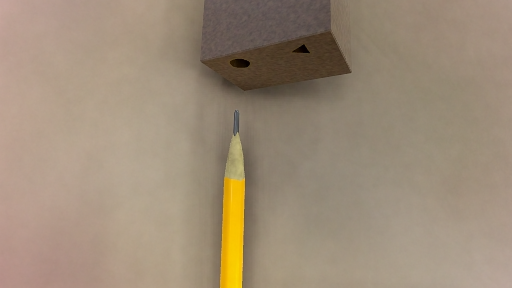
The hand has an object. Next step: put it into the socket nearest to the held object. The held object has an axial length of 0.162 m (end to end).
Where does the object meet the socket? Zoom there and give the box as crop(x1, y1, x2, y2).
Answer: crop(140, 30, 310, 200)
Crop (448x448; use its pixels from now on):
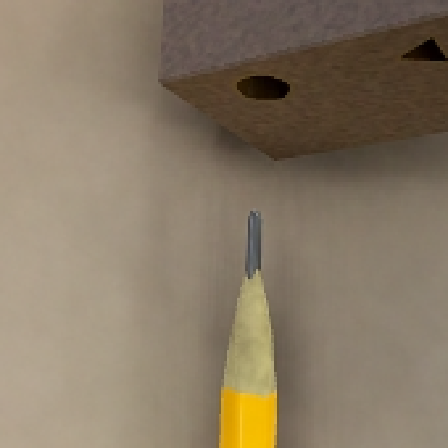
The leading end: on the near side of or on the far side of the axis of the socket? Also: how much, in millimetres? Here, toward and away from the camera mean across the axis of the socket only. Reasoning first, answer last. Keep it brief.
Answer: Leading end at (255, 210), socket at (263, 88)
Gap along the axis ≈ 15.1 mm
Pushed straight in, it lands at (259, 111)
Its miss has a component of 23.7 px to the far side
Scale that way ≈ 3.08 px/mm
Offset = 23.7 / 3.08 = 7.7 mm
=> 7.7 mm to the far side
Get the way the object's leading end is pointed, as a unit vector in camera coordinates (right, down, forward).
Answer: [0.02, -0.98, 0.18]
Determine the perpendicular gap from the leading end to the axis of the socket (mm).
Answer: 7.7
